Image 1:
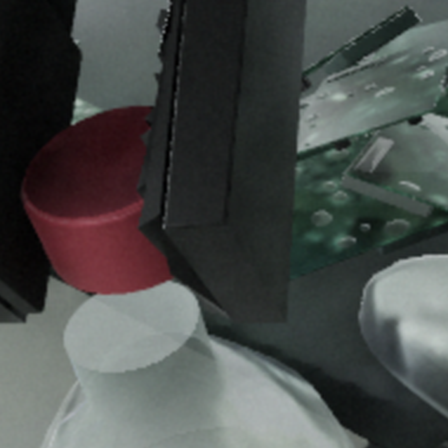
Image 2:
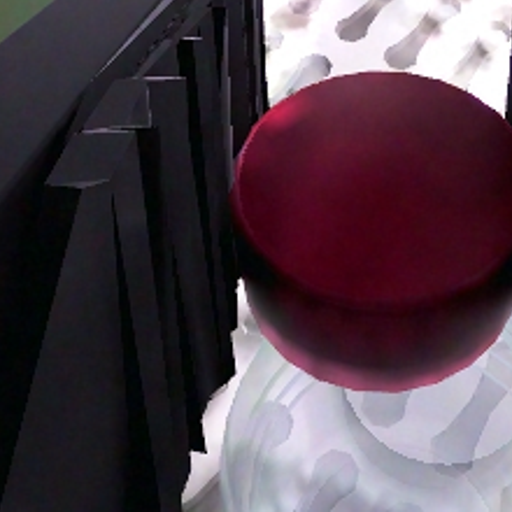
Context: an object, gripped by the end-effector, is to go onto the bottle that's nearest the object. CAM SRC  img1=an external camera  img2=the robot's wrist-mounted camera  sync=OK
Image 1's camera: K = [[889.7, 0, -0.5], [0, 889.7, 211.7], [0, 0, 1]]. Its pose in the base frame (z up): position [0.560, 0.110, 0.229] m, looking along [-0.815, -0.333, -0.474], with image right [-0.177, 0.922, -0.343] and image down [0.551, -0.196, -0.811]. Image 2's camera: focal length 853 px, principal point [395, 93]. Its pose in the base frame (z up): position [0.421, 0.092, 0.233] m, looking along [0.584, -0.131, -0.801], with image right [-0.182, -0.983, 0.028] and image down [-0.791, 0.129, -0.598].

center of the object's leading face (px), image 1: [136, 234]
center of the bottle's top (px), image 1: [129, 322]
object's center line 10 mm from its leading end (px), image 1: [114, 181]
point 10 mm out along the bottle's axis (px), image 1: [111, 273]
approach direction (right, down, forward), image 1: [0.34, 0.81, 0.47]
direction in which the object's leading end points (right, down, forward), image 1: [0.38, 0.73, 0.56]
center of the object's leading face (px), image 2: [381, 266]
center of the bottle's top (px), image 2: [441, 357]
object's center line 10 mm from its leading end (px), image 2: [383, 201]
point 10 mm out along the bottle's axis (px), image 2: [448, 321]
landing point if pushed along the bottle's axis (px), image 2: [379, 338]
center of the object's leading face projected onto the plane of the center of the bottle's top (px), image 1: [168, 330]

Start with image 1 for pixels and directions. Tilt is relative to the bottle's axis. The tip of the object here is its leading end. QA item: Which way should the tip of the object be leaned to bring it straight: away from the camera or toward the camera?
The tip should be leaned 7° toward the camera.

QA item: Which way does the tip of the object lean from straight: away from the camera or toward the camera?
The tip leans 7° away from the camera.

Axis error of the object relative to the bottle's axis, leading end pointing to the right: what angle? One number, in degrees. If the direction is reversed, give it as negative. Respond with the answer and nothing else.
3

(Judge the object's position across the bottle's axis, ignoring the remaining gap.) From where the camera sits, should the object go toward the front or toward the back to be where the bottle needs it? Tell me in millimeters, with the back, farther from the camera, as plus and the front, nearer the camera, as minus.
+5 mm

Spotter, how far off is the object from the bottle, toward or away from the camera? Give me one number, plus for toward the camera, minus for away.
+5 mm
